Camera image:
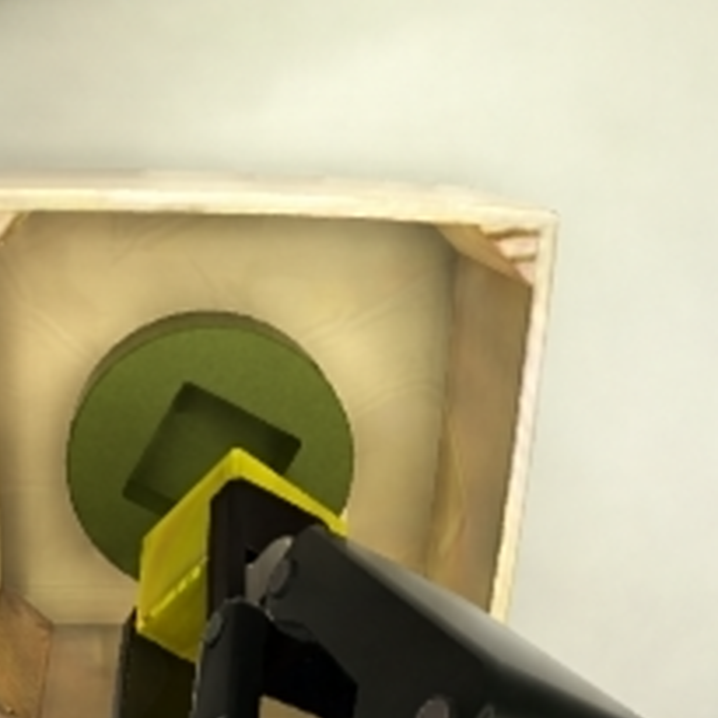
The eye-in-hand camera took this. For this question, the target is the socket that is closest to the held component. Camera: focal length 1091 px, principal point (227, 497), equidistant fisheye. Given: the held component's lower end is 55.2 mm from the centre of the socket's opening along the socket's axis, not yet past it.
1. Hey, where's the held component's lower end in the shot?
(244, 531)
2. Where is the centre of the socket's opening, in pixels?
(211, 468)
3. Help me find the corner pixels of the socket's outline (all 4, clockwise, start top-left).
(185, 378), (304, 441), (236, 553), (119, 495)
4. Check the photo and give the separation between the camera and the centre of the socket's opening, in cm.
27.4 cm
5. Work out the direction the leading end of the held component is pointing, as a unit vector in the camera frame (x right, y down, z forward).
[-0.01, -0.58, 0.82]
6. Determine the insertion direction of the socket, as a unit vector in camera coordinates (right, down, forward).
[-0.08, -0.36, 0.93]
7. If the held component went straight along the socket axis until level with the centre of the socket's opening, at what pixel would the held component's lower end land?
(222, 446)
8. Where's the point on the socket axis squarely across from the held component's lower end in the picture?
(230, 557)
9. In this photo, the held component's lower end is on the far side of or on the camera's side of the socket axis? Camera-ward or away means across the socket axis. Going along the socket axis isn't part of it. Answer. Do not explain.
Camera's side
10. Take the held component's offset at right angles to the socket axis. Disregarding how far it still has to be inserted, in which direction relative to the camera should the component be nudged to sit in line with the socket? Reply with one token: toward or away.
away
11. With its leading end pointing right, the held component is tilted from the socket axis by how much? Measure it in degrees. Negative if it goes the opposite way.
7
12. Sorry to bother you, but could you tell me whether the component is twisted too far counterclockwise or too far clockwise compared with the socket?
Clockwise
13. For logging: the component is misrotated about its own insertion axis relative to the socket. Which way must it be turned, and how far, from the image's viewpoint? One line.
counterclockwise 10 degrees
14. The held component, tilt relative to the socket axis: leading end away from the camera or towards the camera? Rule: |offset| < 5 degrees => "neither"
Towards
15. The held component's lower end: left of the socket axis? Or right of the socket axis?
Right
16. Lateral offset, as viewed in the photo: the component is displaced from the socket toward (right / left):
Right
